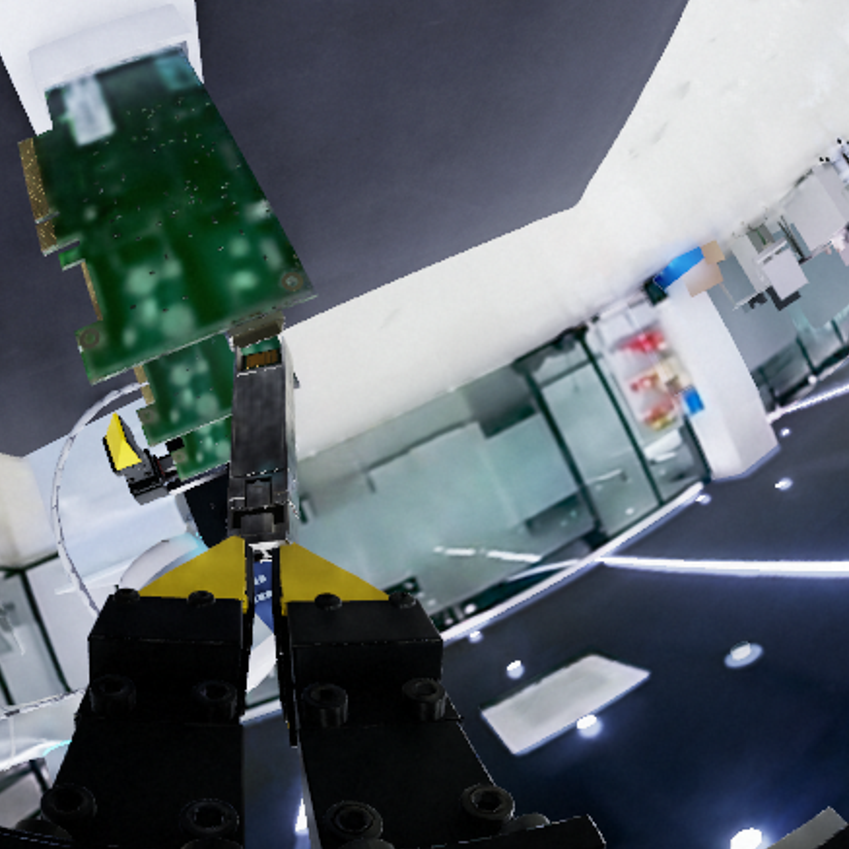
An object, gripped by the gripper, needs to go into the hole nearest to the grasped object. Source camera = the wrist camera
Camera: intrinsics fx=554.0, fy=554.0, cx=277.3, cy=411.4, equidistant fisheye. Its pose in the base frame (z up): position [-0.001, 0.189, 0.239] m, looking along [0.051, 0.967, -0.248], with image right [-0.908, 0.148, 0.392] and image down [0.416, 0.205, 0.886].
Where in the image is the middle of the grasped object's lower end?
[263, 349]

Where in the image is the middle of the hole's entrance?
[257, 334]

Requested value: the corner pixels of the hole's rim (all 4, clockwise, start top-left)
[232, 336], [282, 317], [281, 332], [234, 351]

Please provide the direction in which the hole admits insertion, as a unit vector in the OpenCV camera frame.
[-0.39, -0.89, 0.25]

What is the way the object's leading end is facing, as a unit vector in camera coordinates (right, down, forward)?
[-0.01, -0.81, 0.58]

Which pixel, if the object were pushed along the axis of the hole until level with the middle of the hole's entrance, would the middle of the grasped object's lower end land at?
[257, 335]

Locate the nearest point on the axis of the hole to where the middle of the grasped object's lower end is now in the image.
[264, 348]

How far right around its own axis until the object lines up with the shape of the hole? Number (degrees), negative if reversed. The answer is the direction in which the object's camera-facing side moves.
+12

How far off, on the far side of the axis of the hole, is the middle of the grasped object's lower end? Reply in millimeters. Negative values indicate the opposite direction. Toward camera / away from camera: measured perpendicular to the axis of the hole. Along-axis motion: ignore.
+0.5

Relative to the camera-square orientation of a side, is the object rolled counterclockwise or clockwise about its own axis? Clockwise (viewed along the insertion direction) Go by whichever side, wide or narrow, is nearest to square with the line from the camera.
counterclockwise

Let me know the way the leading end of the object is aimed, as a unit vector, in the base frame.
[-0.30, 0.40, -0.87]

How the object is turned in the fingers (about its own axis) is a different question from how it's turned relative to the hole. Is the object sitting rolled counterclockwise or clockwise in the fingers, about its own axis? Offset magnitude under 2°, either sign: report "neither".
counterclockwise

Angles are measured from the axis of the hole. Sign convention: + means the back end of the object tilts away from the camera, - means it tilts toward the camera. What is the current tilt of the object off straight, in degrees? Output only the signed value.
-24

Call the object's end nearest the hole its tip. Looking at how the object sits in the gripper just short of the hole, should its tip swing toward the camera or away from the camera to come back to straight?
Its tip should swing 24° toward the camera.

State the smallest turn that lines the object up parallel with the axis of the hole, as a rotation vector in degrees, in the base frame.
[-24, -18, 0]
